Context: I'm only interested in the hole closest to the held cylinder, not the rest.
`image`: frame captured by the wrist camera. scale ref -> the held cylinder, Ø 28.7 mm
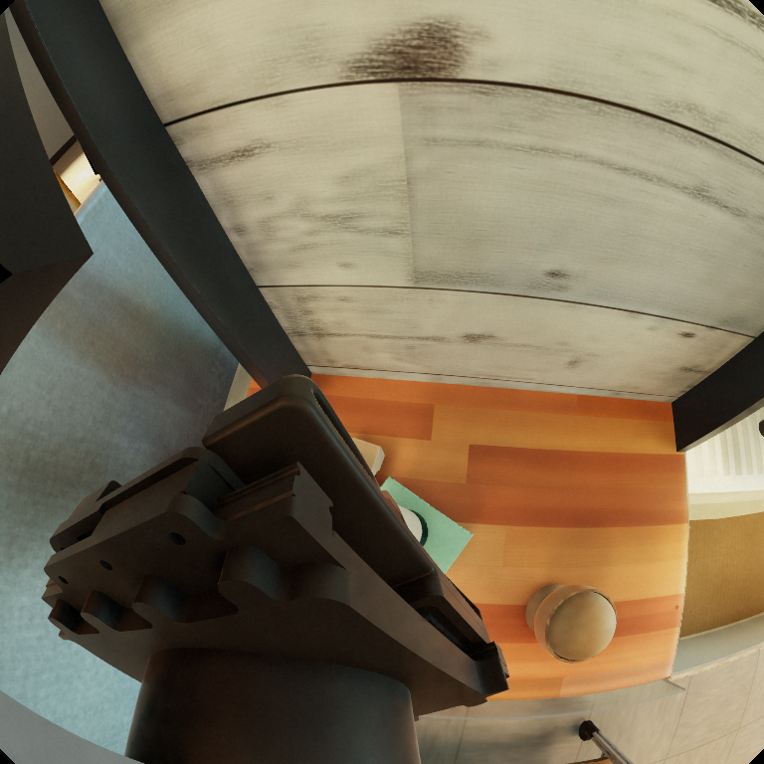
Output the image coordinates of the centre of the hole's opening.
[404, 532]

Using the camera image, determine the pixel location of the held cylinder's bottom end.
[398, 531]

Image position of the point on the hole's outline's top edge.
[404, 508]

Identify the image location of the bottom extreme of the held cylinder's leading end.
[398, 555]

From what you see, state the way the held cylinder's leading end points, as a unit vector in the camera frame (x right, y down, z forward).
[0.35, 0.46, 0.82]

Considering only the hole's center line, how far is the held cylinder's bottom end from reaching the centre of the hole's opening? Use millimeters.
Hard to tell from nearly end-on: probably 0 to 19 mm. A side view would settle it.

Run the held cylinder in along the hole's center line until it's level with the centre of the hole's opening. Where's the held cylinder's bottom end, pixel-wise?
[399, 531]

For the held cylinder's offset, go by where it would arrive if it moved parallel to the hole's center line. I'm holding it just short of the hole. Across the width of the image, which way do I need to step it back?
To the right.

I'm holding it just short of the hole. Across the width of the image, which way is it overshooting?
To the left.
